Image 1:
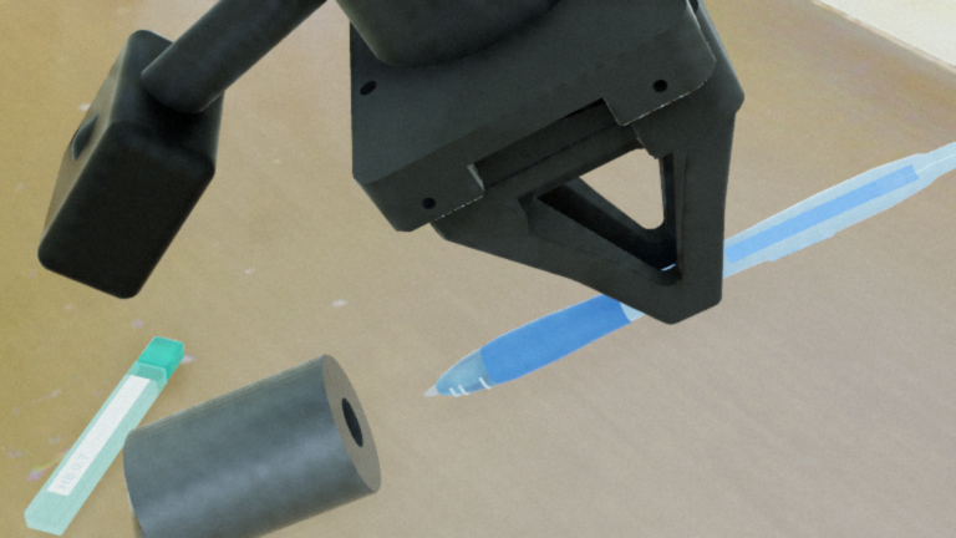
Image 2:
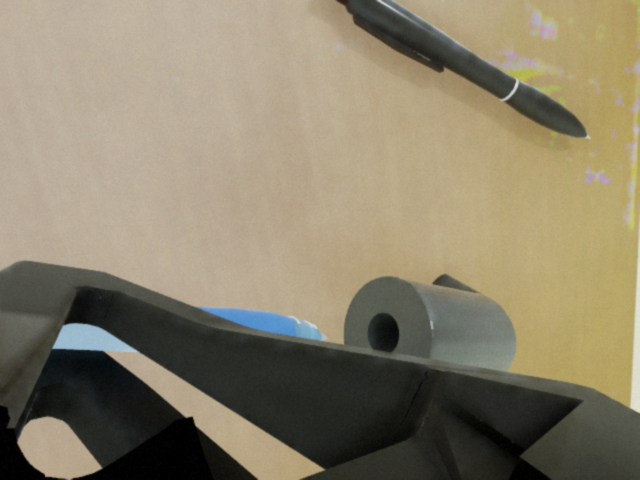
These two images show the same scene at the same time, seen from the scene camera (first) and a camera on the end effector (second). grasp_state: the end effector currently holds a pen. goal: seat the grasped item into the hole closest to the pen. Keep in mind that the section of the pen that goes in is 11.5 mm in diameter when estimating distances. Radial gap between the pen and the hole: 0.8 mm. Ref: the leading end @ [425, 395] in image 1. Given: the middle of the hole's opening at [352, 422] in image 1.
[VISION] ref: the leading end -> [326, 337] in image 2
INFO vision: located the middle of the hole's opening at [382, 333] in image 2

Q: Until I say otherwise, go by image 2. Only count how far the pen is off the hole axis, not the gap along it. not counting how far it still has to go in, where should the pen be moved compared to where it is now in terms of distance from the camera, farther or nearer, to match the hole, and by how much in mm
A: nearer, 6.1 mm

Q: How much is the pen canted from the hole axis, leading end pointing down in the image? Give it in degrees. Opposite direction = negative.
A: 1

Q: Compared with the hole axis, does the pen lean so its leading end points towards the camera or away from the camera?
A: Away
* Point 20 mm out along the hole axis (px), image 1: [426, 393]
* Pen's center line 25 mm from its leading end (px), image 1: [511, 355]
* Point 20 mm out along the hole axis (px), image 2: [336, 331]
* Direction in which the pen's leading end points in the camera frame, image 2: [0.63, 0.22, 0.74]
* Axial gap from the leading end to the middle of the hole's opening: 18.6 mm
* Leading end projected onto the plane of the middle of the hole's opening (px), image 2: [368, 339]
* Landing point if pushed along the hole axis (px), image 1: [357, 421]

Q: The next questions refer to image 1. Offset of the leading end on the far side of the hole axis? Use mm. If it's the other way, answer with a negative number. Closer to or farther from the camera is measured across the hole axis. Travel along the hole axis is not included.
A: 6.4

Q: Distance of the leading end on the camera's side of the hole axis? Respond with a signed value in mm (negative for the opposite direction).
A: -6.4
